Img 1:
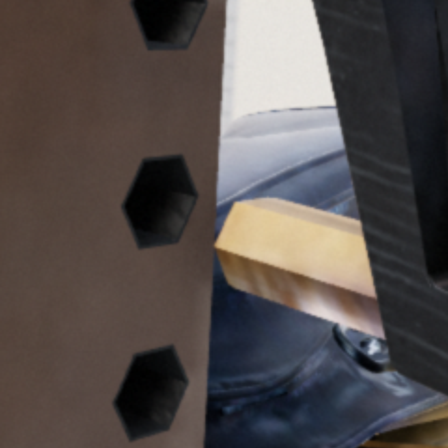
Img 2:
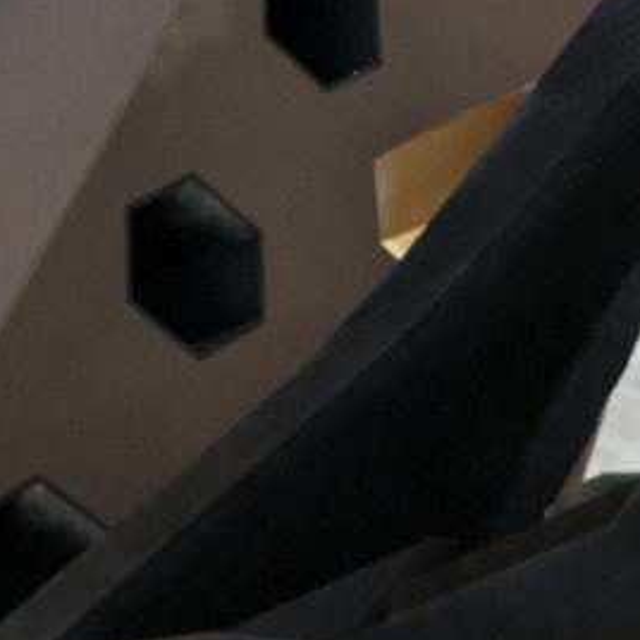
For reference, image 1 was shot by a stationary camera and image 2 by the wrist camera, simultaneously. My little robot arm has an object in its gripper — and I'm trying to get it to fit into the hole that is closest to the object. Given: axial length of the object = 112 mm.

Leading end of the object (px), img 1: [242, 238]
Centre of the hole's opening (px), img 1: [160, 201]
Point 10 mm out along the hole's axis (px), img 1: [218, 215]
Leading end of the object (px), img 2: [422, 217]
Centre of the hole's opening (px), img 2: [196, 265]
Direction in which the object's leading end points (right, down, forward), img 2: [-0.77, 0.37, 0.52]
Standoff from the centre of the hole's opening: 17.7 mm
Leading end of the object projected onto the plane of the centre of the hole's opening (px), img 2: [242, 288]
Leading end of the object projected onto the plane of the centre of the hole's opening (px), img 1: [137, 212]

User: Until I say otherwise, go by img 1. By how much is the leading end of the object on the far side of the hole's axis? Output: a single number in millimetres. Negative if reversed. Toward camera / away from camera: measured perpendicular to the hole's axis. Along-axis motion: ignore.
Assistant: -3.4

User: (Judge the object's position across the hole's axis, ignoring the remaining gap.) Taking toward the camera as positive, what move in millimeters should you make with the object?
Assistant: -3.4 mm

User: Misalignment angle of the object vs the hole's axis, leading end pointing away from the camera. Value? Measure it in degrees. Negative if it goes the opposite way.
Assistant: 0

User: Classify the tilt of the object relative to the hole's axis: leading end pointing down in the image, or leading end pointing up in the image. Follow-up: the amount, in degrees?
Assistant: 2 degrees up

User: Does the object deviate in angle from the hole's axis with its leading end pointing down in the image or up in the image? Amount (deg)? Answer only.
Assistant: 2 degrees up
